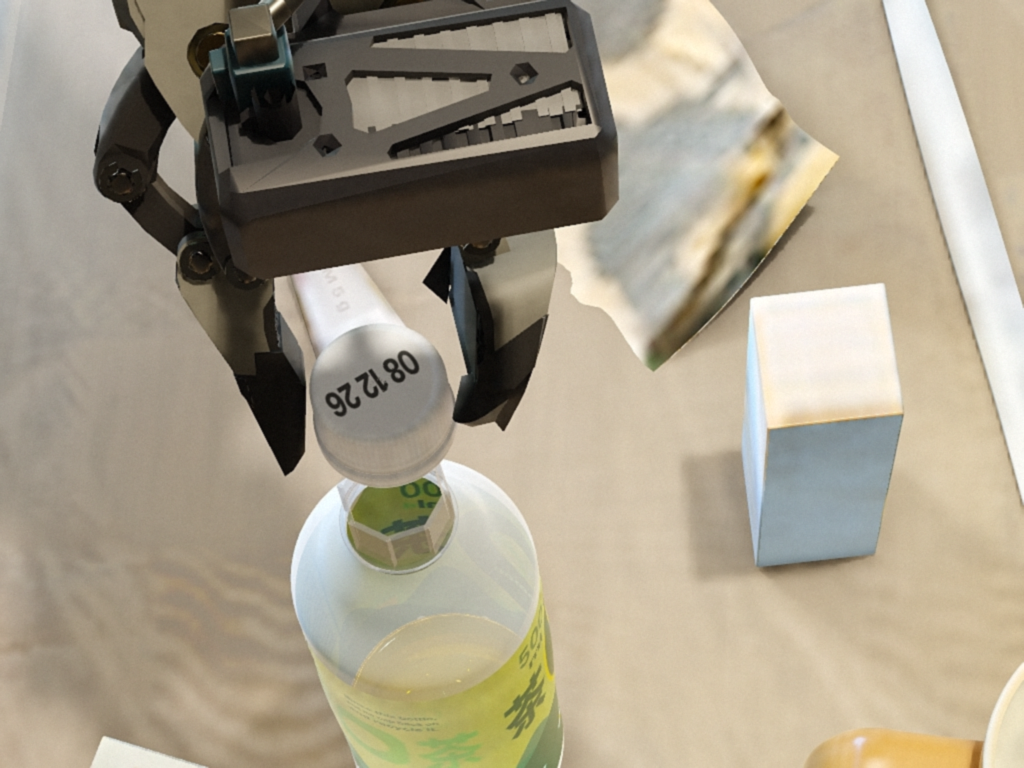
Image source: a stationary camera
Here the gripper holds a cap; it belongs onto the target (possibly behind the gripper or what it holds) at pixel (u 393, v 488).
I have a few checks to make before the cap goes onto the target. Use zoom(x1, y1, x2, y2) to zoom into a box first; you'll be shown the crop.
zoom(260, 340, 540, 620)
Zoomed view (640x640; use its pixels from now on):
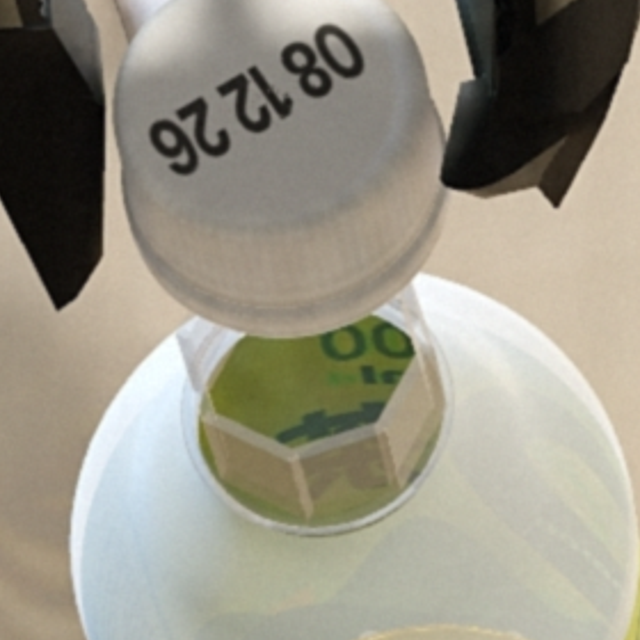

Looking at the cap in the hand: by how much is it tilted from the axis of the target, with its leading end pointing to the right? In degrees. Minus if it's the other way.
-1

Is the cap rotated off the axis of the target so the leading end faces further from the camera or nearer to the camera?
Nearer

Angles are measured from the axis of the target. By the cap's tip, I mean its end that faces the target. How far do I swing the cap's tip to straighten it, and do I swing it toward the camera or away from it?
4°, away from the camera

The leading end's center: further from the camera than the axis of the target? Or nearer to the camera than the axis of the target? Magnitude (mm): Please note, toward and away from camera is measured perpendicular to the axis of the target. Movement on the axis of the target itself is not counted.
Further, 2.3 mm

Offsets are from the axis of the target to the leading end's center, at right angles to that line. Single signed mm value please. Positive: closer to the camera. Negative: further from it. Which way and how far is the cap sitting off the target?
-2.3
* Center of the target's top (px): (304, 339)
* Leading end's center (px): (290, 195)
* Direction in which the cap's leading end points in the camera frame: [0.06, 0.48, 0.88]

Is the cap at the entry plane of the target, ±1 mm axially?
No
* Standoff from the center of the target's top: 30.3 mm
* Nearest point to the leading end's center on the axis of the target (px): (272, 222)
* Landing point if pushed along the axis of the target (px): (321, 313)
